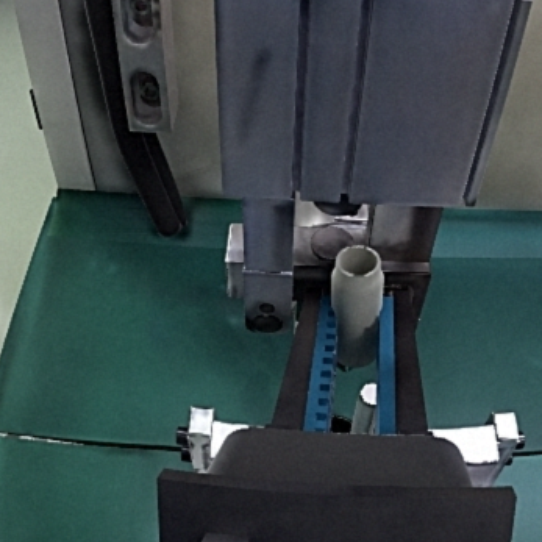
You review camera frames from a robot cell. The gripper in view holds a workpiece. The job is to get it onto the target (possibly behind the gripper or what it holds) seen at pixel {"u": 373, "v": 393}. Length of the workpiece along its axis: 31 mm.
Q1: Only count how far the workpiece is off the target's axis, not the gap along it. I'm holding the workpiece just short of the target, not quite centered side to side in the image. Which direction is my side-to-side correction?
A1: Rightward.

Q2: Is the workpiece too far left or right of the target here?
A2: left

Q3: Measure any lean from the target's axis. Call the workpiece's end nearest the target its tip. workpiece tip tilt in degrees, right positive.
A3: 5

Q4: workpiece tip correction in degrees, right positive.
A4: -5

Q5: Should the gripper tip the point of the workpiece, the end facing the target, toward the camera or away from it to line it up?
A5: Away from it

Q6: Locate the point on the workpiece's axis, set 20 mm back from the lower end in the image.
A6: [357, 294]

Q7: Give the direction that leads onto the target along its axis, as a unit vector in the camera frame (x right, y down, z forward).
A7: [-0.08, 0.76, 0.65]

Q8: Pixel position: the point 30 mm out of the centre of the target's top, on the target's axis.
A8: [388, 332]

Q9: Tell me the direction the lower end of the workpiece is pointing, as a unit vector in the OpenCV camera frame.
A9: [-0.01, 0.83, 0.56]

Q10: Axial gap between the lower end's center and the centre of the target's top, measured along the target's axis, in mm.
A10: 20.5 mm

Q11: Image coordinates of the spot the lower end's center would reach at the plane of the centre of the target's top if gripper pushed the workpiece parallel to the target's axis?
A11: [347, 390]

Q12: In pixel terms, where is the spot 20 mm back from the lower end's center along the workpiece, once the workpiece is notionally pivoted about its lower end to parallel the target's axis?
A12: [363, 302]

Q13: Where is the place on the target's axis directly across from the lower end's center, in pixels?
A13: [383, 353]
